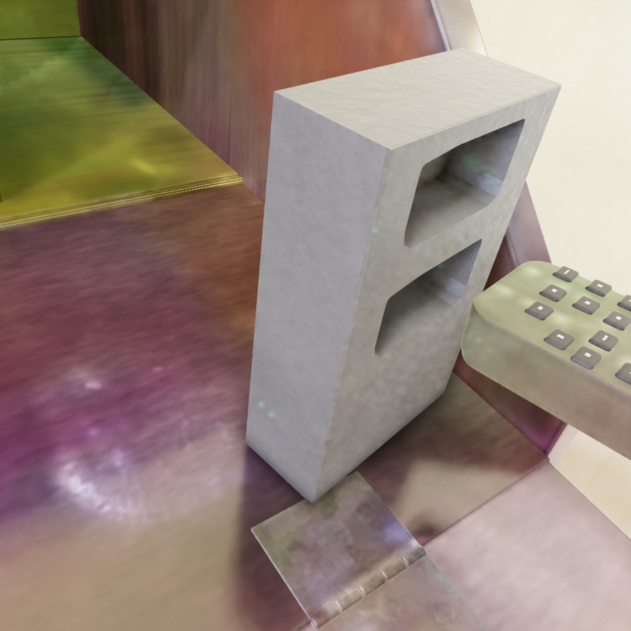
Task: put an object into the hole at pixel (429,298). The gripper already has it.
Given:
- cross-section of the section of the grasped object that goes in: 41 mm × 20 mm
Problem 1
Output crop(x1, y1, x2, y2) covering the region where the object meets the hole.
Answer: crop(241, 50, 631, 440)
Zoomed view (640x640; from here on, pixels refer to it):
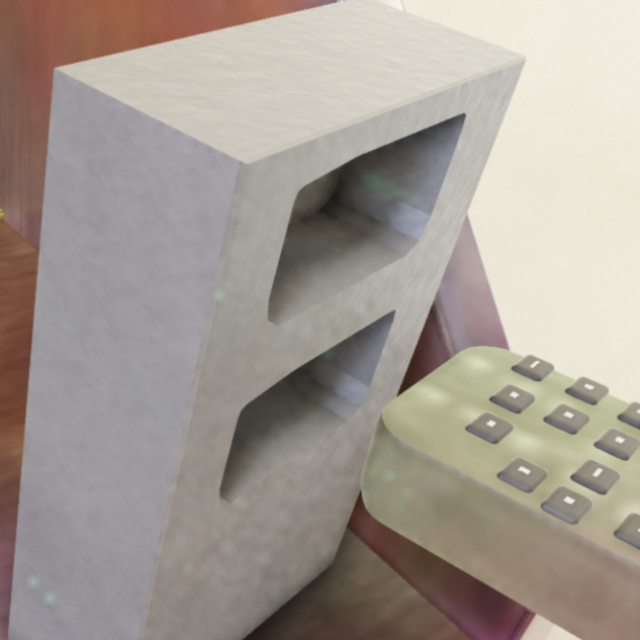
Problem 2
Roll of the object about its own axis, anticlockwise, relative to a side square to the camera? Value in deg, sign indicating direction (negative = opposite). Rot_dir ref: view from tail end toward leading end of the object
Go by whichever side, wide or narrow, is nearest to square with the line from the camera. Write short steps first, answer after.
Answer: Across its leading end, its midline runs from [399, 454] to [425, 373]
Square to the camera, that would run from [387, 459] to [436, 370]
So it's rolled about 34° anticlockwise
So: +34
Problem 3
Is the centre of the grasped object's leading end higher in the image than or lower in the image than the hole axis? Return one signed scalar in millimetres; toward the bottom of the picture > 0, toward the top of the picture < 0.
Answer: -8.1
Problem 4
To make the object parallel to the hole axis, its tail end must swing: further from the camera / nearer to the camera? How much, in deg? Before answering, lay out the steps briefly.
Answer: If it were straight, the object would be seen about 75° from end-on
It's seen about 73° from end-on
Its tail end leans 75 - 73 = 2° nearer to the camera, so its leading end points further from the camera
So: Further, 2°
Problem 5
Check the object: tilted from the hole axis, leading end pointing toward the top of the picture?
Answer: No
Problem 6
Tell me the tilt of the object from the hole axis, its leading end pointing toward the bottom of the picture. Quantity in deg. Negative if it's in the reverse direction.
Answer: +4
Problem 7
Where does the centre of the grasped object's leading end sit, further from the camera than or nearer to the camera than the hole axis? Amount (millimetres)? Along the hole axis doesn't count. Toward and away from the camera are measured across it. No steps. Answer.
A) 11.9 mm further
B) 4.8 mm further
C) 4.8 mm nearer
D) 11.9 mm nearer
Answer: A
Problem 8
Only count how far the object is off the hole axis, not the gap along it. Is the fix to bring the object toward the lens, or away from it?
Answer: Toward the lens, 11.9 mm.
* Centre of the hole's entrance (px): [308, 407]
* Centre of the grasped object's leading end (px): [411, 415]
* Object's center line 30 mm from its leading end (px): [576, 498]
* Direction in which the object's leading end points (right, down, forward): [-0.73, -0.46, 0.52]
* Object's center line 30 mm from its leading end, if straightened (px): [570, 509]
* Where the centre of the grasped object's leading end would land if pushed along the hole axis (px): [353, 380]
